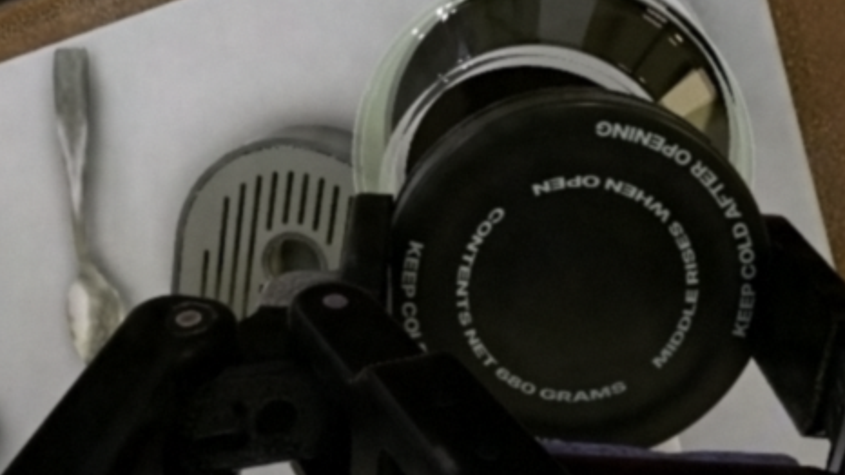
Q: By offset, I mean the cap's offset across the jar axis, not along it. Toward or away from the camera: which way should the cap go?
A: Toward the camera

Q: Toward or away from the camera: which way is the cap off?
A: Away from the camera

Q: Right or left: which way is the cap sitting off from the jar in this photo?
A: right

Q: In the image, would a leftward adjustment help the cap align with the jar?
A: Yes

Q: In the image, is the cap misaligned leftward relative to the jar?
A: No

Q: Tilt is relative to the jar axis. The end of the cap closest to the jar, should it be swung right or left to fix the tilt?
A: It should be swung right.

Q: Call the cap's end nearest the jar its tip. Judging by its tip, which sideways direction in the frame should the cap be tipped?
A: Right

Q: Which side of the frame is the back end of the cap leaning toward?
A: Right
